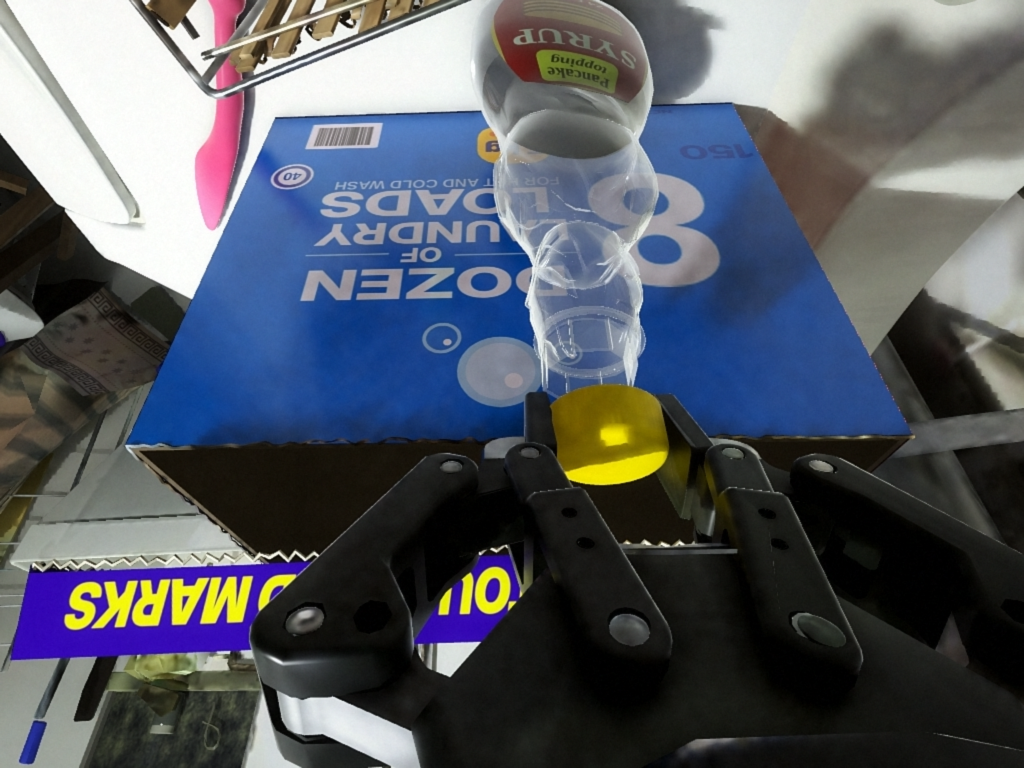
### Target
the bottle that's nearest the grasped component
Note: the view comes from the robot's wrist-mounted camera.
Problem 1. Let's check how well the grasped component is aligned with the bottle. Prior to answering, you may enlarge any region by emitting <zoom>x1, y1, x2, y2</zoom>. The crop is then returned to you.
<zoom>480, 290, 680, 490</zoom>
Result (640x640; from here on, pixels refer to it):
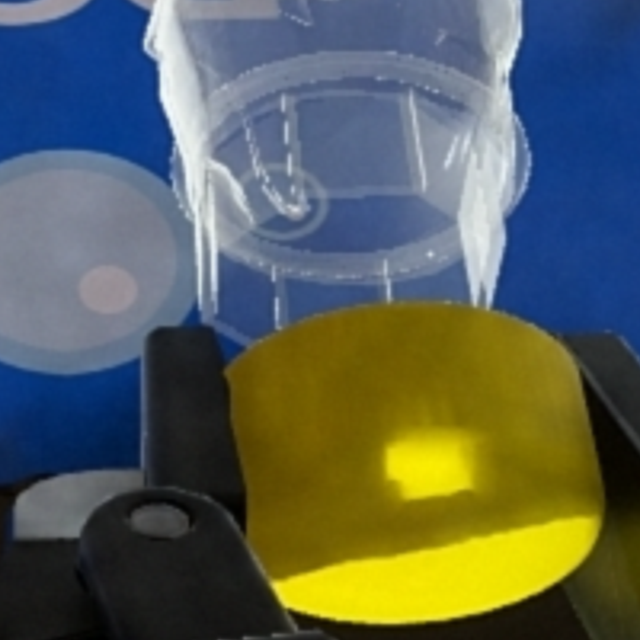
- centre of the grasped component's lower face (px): (391, 402)
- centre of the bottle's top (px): (349, 282)
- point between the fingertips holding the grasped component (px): (373, 409)
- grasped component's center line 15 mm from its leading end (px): (411, 543)
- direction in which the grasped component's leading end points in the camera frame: [-0.02, -0.81, 0.58]
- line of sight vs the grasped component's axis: 58°
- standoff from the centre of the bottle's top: 10 mm
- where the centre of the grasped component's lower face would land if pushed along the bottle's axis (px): (381, 317)
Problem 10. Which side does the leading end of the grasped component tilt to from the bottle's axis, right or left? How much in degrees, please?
left, 1°
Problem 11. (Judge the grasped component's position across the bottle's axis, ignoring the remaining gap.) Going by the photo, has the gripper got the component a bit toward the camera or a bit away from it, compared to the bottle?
A bit away from the camera, 6 mm.
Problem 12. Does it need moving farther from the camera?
No.
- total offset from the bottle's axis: 7 mm
